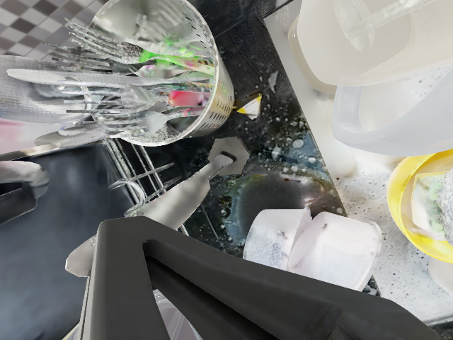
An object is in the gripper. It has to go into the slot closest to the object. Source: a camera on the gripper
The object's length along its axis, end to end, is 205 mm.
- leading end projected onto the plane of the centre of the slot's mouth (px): [229, 155]
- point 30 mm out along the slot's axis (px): [224, 159]
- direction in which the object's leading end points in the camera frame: [0.16, -0.20, 0.97]
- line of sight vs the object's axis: 12°
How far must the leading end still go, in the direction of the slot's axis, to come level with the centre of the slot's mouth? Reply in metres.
Can't tell exactly from nearly end-on: probably 0.0040 to 0.0320 m. A side view would help.
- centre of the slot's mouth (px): [228, 156]
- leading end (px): [226, 157]
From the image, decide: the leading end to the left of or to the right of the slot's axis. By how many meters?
right, 0.0013 m
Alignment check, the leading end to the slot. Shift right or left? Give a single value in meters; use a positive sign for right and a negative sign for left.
-0.0013
